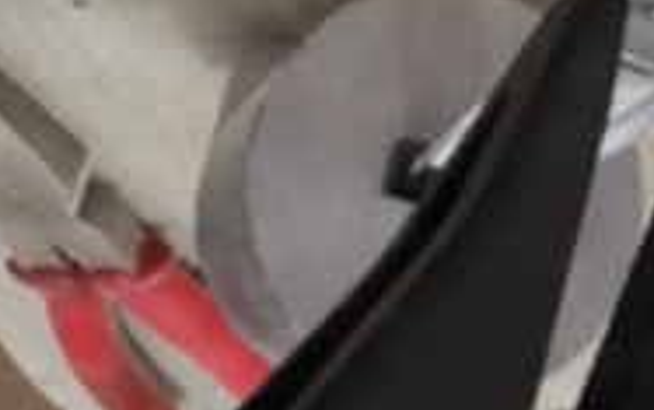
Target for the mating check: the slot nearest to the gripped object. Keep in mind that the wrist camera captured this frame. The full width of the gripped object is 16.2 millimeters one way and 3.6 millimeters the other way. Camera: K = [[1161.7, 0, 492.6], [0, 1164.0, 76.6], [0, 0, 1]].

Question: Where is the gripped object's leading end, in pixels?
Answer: (460, 184)
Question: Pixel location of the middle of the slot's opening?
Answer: (457, 186)
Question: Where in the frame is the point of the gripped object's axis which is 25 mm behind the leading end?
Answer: (509, 150)
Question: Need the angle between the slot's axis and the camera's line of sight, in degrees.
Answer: 20
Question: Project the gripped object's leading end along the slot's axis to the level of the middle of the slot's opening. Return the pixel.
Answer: (458, 185)
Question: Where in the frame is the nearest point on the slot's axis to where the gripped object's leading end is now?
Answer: (459, 186)
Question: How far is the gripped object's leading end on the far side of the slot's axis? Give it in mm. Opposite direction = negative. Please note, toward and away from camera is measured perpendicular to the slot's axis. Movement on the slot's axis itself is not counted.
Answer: 0.1
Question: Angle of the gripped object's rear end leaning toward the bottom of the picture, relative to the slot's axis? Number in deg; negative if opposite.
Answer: -5
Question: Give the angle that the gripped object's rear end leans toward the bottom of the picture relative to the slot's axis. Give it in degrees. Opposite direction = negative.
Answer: -5
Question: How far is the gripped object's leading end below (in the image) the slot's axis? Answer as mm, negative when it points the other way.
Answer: -0.2
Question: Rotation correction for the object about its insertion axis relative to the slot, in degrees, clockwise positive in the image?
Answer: -4
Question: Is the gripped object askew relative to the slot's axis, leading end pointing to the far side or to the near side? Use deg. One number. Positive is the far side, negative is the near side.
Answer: 2
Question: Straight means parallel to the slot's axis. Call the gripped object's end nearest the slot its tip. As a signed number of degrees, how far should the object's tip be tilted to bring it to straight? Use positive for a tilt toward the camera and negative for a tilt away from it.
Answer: +2°
